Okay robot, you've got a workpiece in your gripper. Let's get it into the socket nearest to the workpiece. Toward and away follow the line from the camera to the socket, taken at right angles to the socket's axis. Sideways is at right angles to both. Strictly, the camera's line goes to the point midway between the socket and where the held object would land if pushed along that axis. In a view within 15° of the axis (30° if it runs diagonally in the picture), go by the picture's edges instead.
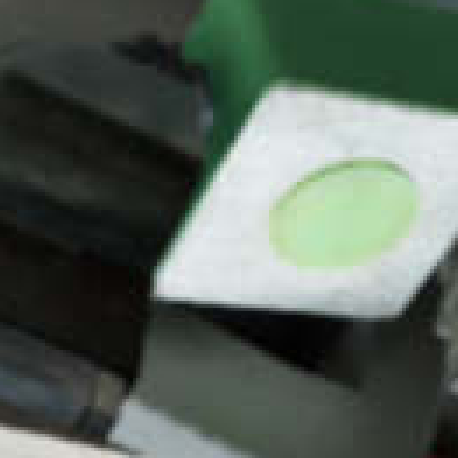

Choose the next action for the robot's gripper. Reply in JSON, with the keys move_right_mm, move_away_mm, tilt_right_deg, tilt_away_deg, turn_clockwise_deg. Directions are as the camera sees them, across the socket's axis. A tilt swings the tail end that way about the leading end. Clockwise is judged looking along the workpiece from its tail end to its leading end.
{"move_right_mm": -0.2, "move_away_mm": 0.1, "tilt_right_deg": 0, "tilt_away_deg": -1, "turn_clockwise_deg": 30}

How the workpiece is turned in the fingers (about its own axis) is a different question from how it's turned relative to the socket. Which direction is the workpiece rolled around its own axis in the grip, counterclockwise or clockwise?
counterclockwise

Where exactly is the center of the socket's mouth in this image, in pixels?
[241, 263]

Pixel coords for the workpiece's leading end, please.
[253, 247]

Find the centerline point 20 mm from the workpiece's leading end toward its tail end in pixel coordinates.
[320, 143]

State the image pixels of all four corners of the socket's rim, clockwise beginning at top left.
[134, 139], [388, 271], [357, 399], [76, 255]

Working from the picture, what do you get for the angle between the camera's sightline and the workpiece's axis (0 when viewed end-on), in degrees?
51 degrees

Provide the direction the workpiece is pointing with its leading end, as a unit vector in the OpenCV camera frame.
[-0.43, 0.72, 0.55]

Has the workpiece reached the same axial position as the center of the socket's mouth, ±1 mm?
no

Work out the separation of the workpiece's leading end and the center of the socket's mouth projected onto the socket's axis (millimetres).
3.6 mm

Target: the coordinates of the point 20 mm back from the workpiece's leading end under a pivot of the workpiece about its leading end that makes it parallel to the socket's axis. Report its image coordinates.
[319, 144]

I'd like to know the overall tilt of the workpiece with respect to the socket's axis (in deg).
1 degree
